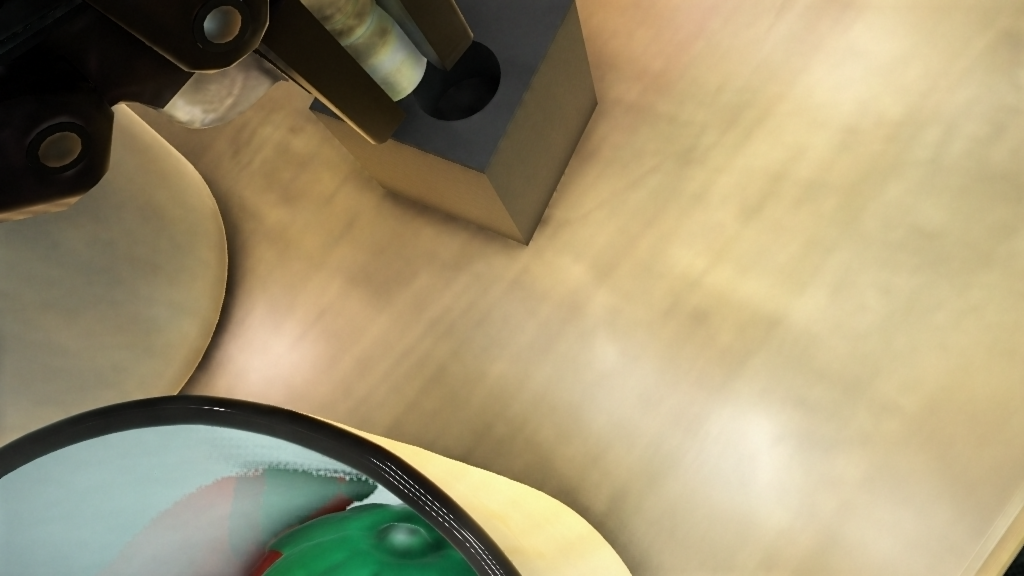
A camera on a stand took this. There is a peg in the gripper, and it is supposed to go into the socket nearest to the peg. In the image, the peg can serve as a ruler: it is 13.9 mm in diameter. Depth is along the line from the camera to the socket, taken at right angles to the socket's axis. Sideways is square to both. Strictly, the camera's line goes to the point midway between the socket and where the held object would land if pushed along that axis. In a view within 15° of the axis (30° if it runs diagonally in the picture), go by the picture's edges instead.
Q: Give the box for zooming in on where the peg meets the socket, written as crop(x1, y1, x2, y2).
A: crop(260, 0, 570, 310)
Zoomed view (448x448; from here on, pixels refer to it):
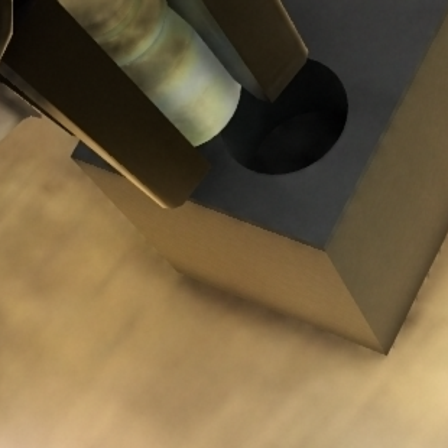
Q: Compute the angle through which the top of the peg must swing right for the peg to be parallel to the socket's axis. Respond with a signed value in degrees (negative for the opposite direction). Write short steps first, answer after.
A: Bottom at [189, 98]
10 mm back along its center line: [145, 49]
If it were straight, that would be at [154, 45]
The difference has a component of 10.2 px left
At about 9.57 px/mm, that's 10.2 / 9.57 = 1.1 mm
Its top leans asin(1.1 / 10) = 6° that way, so its bottom points right
So: 6
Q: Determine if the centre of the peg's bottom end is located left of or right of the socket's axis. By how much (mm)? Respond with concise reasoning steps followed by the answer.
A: Bottom at [189, 98], socket at [283, 114]
Gap along the axis ≈ 9.9 mm
Pushed straight in, it lands at [219, 143]
Its miss has a component of 69.5 px left
Scale that way ≈ 8.28 px/mm
Offset = 69.5 / 8.28 = 8.4 mm
So: Left, 8.4 mm
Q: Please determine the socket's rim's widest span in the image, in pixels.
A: 133 px
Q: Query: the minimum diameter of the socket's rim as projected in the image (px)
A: 111 px
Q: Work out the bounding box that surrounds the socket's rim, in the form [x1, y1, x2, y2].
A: [220, 57, 347, 174]
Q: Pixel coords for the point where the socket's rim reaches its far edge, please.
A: [254, 68]
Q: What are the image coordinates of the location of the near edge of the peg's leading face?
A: [214, 141]
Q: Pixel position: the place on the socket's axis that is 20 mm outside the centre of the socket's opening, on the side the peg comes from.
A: [228, 11]
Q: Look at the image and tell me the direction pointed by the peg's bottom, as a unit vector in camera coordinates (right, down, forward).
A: [0.32, 0.25, 0.92]
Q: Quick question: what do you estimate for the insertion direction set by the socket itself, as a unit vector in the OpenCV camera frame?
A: [0.22, 0.28, 0.93]
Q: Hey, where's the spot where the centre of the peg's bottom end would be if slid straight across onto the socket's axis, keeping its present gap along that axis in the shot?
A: [258, 67]
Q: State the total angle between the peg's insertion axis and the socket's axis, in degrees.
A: 6°
